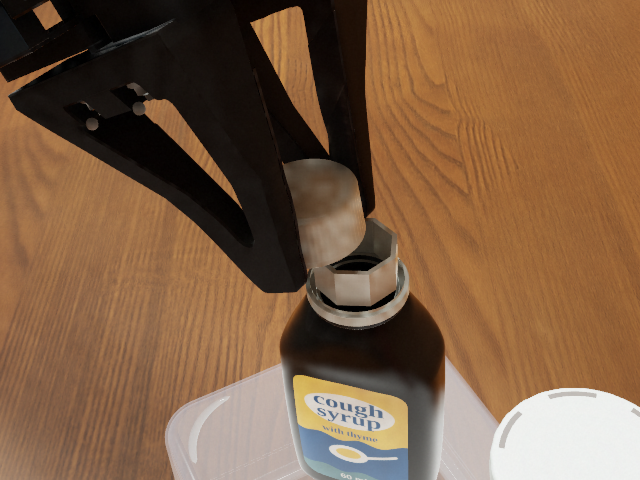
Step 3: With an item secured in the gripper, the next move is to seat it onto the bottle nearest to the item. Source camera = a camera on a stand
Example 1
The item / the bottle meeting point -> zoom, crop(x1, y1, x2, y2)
crop(130, 70, 450, 390)
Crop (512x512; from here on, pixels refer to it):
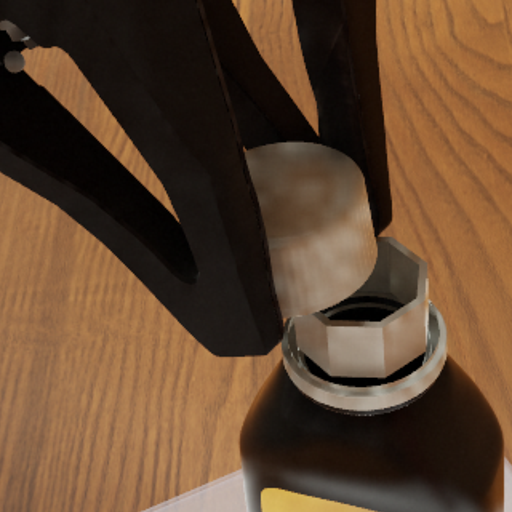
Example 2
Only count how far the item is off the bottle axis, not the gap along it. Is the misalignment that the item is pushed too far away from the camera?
Yes
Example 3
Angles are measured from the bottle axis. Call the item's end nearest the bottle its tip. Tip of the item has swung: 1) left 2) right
2
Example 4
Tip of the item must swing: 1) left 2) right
1
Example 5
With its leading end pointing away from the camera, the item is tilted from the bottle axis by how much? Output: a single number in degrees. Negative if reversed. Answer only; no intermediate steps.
-4
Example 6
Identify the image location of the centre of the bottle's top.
(360, 280)
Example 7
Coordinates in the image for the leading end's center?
(291, 261)
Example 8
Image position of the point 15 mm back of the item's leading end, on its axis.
(277, 191)
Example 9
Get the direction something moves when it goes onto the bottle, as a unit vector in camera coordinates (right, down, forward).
[0.07, 0.73, 0.68]
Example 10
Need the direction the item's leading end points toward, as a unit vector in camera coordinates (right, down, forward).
[0.15, 0.77, 0.62]
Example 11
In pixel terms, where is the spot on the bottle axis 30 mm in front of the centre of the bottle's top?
(351, 142)
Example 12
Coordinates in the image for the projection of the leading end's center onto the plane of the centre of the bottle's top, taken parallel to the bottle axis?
(293, 278)
